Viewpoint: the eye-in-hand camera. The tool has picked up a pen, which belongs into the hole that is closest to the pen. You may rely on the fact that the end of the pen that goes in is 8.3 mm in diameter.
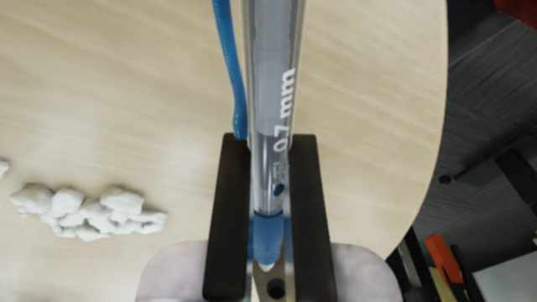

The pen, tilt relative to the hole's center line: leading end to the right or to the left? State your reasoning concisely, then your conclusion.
Leading end at (266, 267)
50 mm back along its center line: (266, 213)
If it were straight, that would be at (257, 213)
The difference has a component of 9.2 px to the right
At about 3.13 px/mm, that's 9.2 / 3.13 = 2.9 mm
Its tail end leans asin(2.9 / 50) = 3° that way, so its leading end points to the left
Answer: Left

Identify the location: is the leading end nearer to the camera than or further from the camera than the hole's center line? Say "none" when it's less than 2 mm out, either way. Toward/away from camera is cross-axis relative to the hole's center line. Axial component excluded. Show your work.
Leading end at (266, 267), hole at (276, 288)
Gap along the axis ≈ 12.4 mm
Pushed straight in, it lands at (267, 276)
Its miss has a component of 13.0 px further from the camera
Scale that way ≈ 2.2 px/mm
Offset = 13.0 / 2.2 = 5.9 mm
Answer: Further

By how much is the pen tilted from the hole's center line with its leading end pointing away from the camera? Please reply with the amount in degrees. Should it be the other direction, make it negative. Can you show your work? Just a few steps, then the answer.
Leading end at (266, 267)
50 mm back along its center line: (266, 213)
If it were straight, that would be at (257, 213)
The difference has a component of 1.3 px nearer to the camera
At about 2.79 px/mm, that's 1.3 / 2.79 = 0.5 mm
Its tail end leans asin(0.5 / 50) = 1° that way, so its leading end points further from the camera
Answer: 1

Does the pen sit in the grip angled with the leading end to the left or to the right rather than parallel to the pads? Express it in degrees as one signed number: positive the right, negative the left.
1

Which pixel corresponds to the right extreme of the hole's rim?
(286, 286)
